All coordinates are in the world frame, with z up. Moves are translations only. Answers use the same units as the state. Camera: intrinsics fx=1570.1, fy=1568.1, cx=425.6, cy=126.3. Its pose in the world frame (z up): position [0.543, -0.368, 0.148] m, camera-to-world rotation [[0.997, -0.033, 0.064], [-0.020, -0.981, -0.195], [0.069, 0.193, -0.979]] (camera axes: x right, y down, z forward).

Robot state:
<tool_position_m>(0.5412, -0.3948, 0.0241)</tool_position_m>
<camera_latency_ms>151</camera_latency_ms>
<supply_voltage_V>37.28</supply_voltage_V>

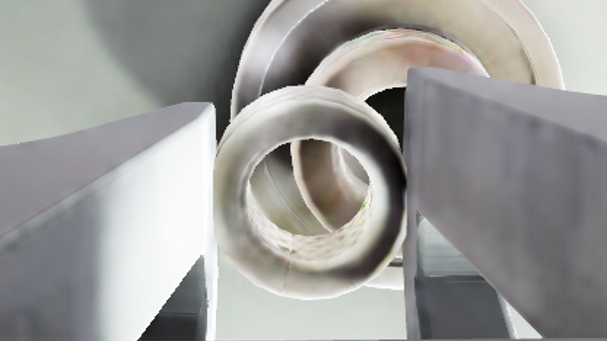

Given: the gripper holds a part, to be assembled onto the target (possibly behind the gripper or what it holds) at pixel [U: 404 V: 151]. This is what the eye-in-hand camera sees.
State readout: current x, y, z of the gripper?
(0.5412, -0.3948, 0.0241)
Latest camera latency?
151 ms
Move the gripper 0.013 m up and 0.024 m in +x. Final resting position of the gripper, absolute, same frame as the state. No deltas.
(0.5652, -0.3948, 0.0371)
